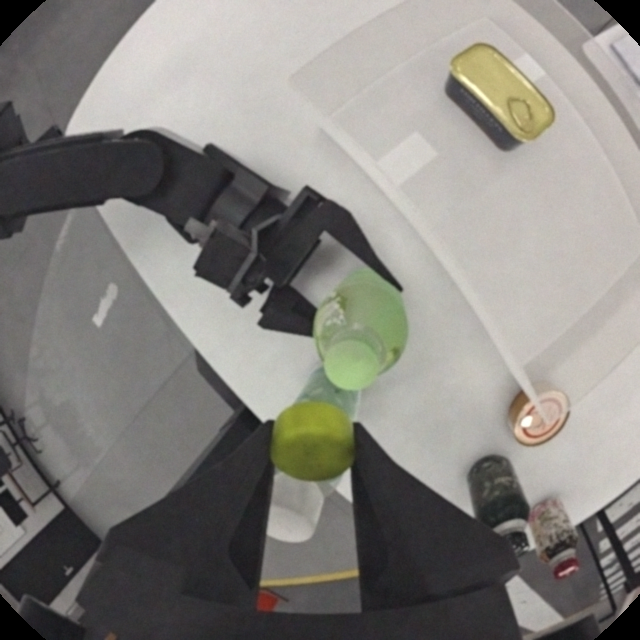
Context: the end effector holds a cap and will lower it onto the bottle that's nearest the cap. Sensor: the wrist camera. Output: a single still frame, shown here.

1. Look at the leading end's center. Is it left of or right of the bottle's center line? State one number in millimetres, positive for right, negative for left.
-6.2

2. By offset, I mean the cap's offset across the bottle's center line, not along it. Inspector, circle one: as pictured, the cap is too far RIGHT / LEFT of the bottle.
Left

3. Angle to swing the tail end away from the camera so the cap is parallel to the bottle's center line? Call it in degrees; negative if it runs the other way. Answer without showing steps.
-3

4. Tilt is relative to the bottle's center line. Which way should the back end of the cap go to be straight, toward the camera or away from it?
Toward the camera, by 3°.

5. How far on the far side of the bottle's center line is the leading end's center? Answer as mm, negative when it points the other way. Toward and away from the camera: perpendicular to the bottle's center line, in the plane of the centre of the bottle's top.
14.3

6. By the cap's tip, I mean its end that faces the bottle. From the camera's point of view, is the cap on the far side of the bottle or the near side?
The far side

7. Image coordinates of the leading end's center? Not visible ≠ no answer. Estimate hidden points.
(313, 432)

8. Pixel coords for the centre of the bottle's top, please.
(351, 366)

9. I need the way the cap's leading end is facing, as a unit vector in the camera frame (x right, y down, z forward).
[0.02, -0.38, 0.92]

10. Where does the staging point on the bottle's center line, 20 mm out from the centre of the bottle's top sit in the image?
(345, 387)

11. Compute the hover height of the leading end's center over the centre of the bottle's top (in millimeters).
35.8 mm
